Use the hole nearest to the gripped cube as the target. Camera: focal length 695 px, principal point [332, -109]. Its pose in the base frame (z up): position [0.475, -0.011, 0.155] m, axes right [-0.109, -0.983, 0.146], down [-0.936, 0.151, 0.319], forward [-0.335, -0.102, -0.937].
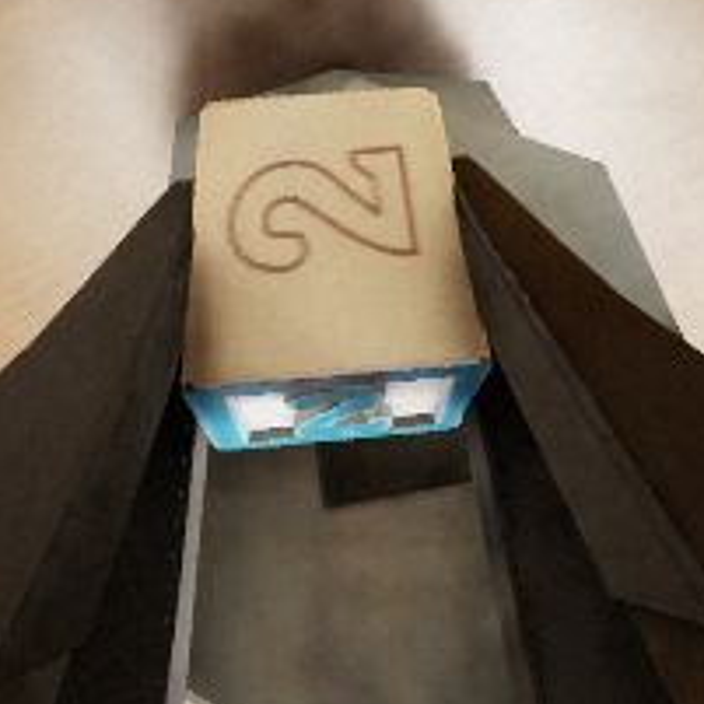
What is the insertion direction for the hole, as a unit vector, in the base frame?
[-0.92, 0.05, -0.39]
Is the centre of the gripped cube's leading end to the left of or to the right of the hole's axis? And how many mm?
13 mm left
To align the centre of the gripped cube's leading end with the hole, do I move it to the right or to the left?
right
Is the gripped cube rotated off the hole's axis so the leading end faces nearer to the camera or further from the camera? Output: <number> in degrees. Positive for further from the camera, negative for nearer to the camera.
1
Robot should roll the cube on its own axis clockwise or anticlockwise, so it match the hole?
anticlockwise
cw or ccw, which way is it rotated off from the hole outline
cw
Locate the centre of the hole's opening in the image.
[411, 353]
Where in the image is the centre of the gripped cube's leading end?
[329, 304]
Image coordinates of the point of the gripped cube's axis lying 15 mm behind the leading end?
[328, 264]
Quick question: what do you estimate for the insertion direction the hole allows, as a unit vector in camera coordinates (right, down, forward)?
[-0.01, 0.74, 0.67]
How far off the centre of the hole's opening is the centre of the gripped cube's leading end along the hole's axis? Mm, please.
14 mm
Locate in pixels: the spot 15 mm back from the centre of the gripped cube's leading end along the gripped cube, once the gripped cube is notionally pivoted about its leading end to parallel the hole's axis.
[330, 263]
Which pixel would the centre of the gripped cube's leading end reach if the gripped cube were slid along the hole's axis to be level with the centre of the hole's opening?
[328, 337]
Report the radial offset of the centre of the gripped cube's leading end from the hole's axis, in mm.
13
